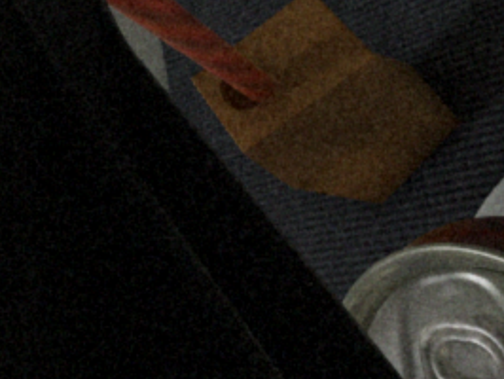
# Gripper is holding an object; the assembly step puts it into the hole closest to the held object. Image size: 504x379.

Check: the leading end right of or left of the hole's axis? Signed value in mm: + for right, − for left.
+5
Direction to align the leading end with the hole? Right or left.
Left
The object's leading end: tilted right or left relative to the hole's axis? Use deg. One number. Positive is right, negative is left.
-1
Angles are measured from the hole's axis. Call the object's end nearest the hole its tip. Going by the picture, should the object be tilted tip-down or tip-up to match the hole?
tip-down
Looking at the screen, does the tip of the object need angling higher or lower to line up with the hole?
Lower
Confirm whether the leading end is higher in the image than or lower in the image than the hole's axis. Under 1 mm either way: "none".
Lower
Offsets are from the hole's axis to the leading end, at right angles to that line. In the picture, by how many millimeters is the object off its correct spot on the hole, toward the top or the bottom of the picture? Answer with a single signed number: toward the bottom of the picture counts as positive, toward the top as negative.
+2 mm
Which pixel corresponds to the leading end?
(260, 87)
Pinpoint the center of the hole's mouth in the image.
(243, 87)
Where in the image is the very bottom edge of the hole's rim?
(247, 110)
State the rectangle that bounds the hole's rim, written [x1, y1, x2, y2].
[220, 64, 267, 110]
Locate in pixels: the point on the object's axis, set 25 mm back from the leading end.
(235, 69)
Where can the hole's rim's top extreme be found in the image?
(239, 64)
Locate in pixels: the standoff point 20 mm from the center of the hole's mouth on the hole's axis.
(220, 66)
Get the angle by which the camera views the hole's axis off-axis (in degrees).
24
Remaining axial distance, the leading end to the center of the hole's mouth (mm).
3 mm
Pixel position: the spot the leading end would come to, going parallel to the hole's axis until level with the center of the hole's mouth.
(263, 90)
